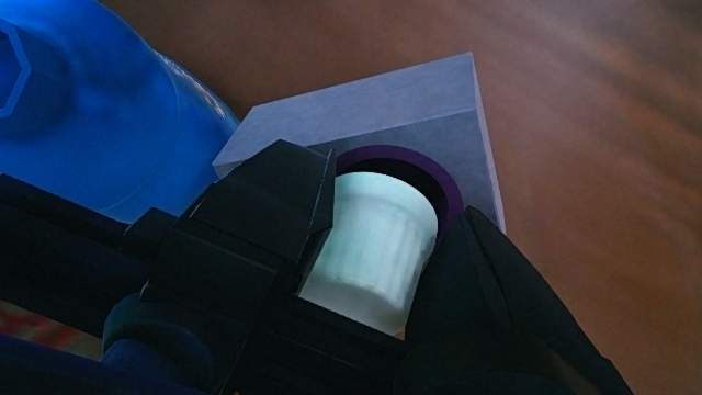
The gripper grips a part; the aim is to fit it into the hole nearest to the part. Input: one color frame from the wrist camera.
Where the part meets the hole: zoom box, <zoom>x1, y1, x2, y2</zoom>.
<zoom>200, 50, 540, 390</zoom>
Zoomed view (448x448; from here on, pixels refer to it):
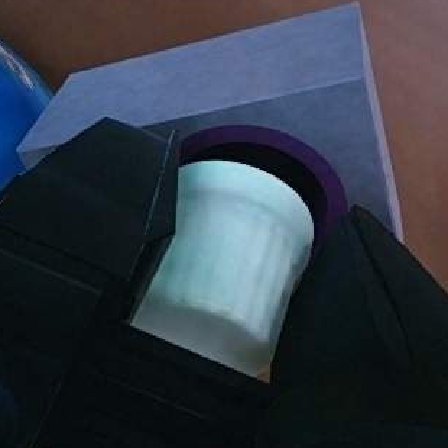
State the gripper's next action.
Swing the part's tail end 3 degrees right and 11 degrees to the near side, pivoting on its leading end. Shift the part 1.9 mm right and 2.6 mm to the far side. Then push it straight in.
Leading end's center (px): (232, 216)
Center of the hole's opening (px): (245, 211)
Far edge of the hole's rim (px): (234, 270)
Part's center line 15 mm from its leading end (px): (211, 294)
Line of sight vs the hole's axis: 38 degrees
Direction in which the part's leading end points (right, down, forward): [0.24, -0.72, 0.66]
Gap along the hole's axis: 5.2 mm
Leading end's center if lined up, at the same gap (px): (242, 231)
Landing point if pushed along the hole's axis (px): (236, 197)
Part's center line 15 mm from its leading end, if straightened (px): (219, 282)
